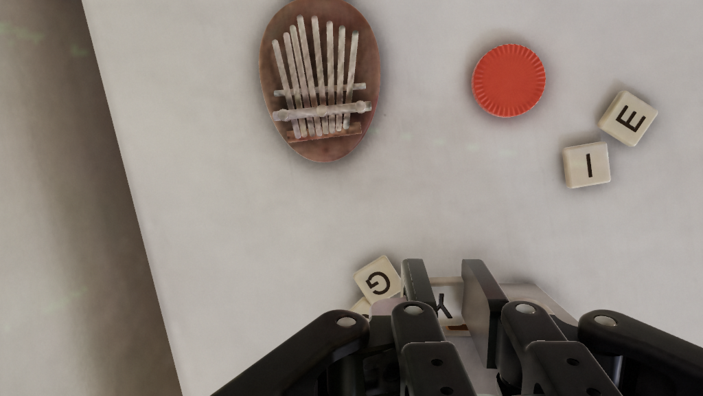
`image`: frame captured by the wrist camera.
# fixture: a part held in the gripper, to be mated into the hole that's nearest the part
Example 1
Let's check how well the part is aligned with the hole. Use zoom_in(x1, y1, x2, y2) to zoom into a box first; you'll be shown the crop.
zoom_in(330, 180, 540, 390)
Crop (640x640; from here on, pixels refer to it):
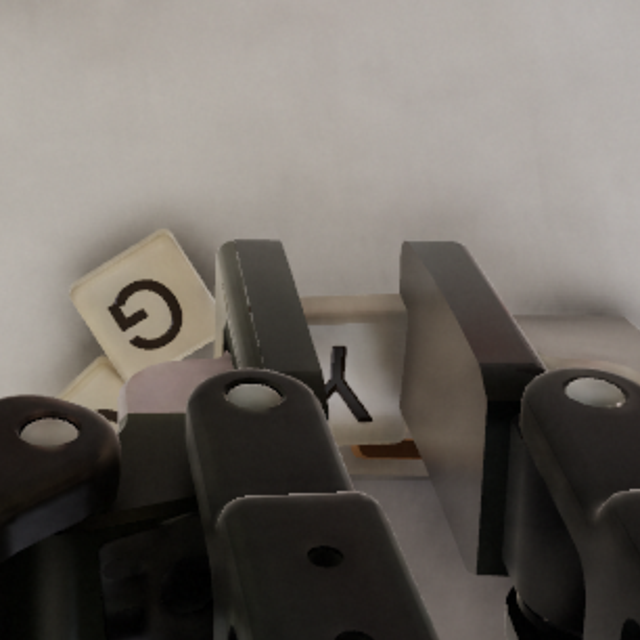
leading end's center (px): [326, 438]
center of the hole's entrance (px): [442, 449]
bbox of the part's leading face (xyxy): [245, 423, 407, 453]
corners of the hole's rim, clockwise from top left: [355, 439], [520, 440], [533, 459], [363, 457]
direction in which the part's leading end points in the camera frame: [0.01, 0.92, 0.39]
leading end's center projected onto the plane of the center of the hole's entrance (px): [325, 450]
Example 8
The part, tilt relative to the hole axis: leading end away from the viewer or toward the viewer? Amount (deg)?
away, 15°
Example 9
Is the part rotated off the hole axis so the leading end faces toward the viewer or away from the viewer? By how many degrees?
away, 15°
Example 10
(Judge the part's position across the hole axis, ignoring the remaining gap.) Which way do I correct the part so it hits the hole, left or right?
right
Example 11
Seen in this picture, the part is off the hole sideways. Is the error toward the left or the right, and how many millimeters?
Toward the left, 14 mm
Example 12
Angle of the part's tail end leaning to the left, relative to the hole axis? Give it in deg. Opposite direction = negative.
-3
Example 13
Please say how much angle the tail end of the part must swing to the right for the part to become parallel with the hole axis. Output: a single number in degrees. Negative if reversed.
-3
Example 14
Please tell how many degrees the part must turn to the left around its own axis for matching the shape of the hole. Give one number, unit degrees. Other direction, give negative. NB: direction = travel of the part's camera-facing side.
5
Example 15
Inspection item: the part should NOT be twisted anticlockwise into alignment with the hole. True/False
True
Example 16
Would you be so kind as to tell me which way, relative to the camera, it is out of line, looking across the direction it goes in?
Toward the camera
